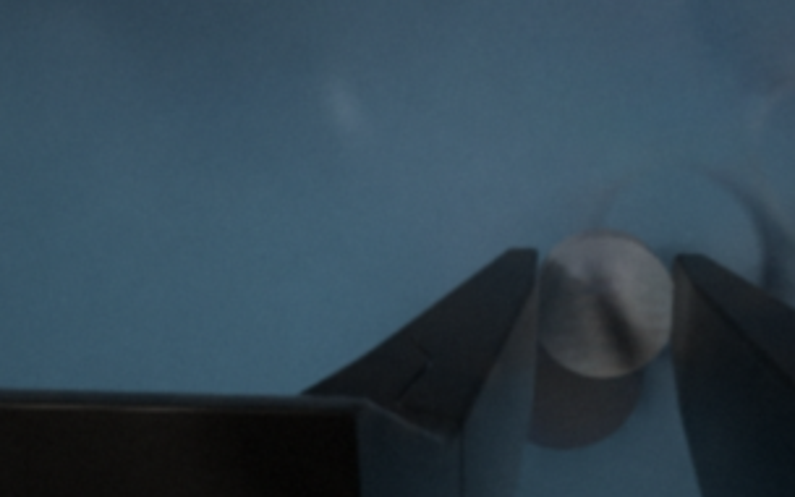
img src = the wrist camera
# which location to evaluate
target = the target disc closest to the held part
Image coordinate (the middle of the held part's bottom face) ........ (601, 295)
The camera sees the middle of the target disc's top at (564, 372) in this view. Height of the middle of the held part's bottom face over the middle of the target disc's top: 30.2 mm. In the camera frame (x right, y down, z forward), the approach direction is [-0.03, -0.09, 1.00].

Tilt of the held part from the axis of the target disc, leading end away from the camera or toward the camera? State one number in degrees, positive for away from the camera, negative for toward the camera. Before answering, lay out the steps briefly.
Leading end at (601, 295)
10 mm back along its center line: (606, 317)
If it were straight, that would be at (606, 314)
The difference has a component of 2.6 px away from the camera
At about 7.4 px/mm, that's 2.6 / 7.4 = 0.4 mm
Its back end leans asin(0.4 / 10) = 2° that way, so its leading end points toward the camera
Answer: -2
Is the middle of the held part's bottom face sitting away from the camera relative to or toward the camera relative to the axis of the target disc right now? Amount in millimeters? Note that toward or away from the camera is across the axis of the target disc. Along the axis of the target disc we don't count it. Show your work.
Leading end at (601, 295), target disc at (564, 372)
Gap along the axis ≈ 30.2 mm
Pushed straight on, it lands at (592, 254)
Its miss has a component of 114.3 px toward the camera
Scale that way ≈ 5.32 px/mm
Offset = 114.3 / 5.32 = 21.5 mm
Answer: 21.5 mm toward
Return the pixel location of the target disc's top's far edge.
(572, 450)
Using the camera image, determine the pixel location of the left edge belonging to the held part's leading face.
(533, 303)
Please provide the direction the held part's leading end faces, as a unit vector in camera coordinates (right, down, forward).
[-0.04, -0.12, 0.99]
